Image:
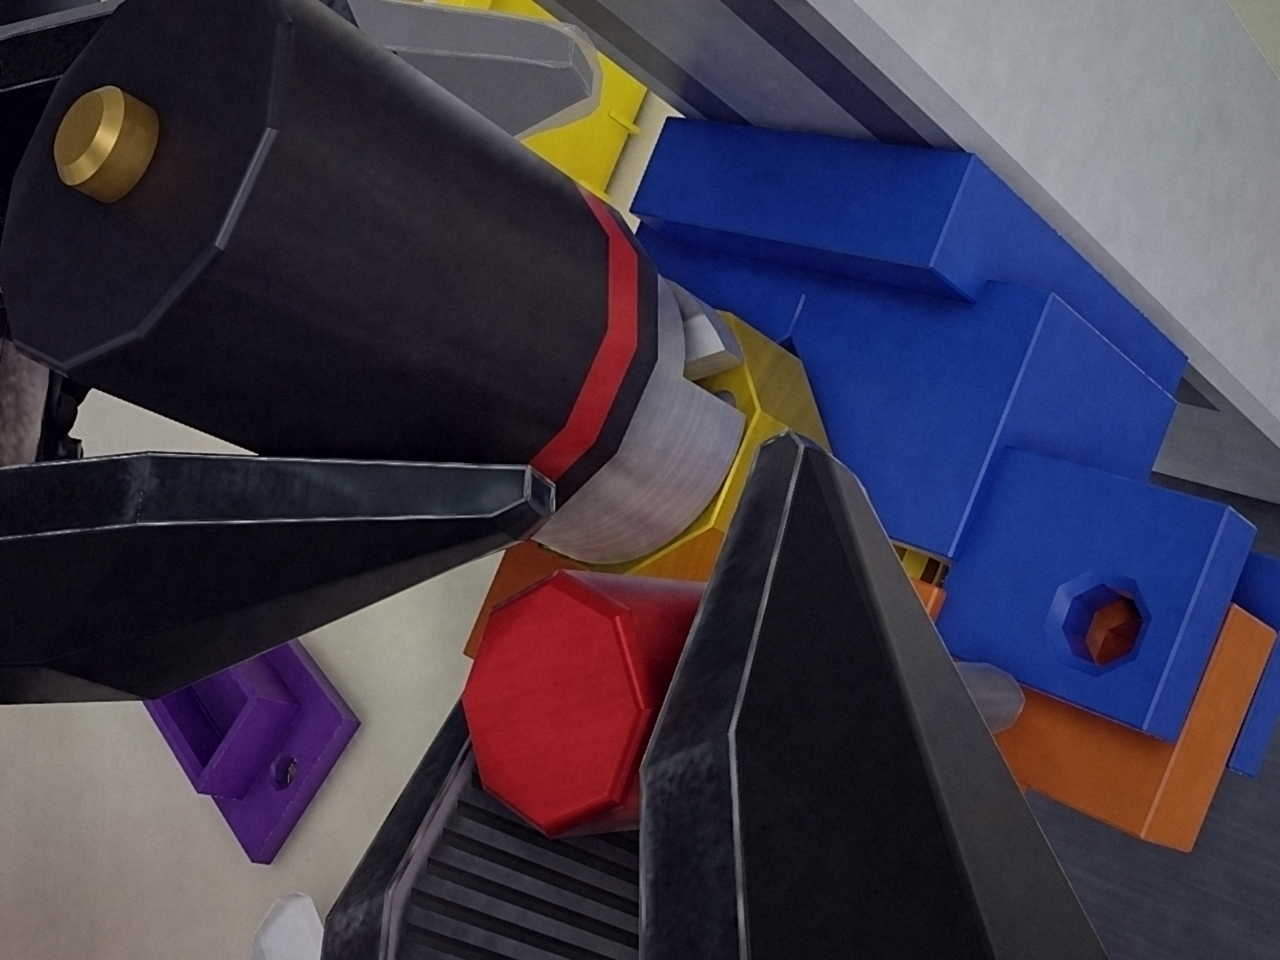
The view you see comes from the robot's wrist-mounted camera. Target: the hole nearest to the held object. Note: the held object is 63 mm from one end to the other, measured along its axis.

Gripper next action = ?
Tilt the held object's back end 10 deg up in the image and 4 deg away from the camera, pivoting on its leading end. Move the held object 9.8 mm up in the image and 1.3 mm toward the camera. Then slide it straight in.

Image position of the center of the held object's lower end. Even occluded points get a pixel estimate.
[1012, 699]

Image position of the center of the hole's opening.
[1096, 621]

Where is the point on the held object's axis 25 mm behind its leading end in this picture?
[870, 700]

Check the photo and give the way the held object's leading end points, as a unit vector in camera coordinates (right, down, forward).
[0.63, 0.11, 0.77]

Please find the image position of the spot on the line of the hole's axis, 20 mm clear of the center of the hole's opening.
[1001, 570]

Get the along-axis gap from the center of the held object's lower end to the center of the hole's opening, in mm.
6.1 mm

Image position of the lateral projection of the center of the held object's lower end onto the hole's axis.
[1070, 607]
